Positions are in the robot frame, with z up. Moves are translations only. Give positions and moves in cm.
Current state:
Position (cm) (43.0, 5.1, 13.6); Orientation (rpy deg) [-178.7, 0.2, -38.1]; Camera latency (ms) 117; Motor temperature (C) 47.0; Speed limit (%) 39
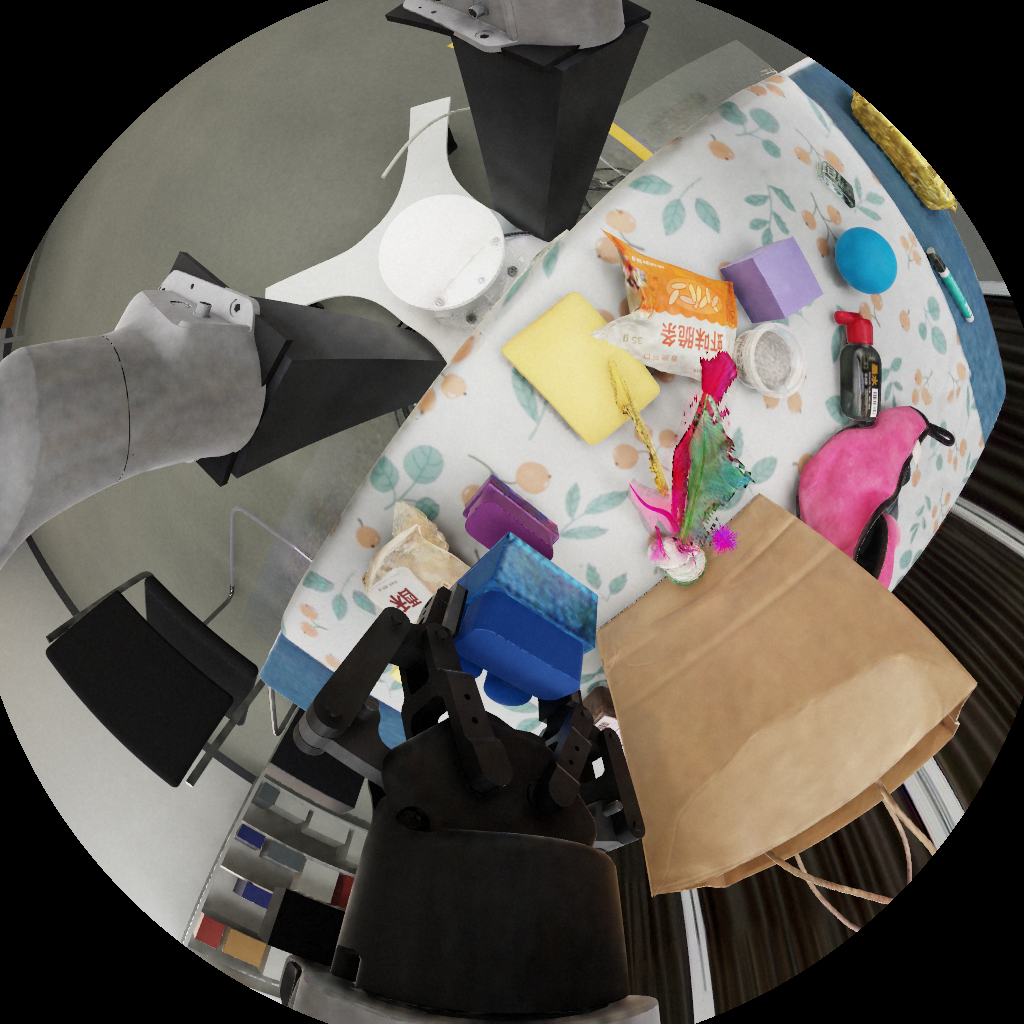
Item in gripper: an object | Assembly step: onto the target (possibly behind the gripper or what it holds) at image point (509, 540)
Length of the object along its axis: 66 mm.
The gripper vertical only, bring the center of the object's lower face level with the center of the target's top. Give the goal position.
(43.0, 5.1, 10.2)
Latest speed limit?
39%
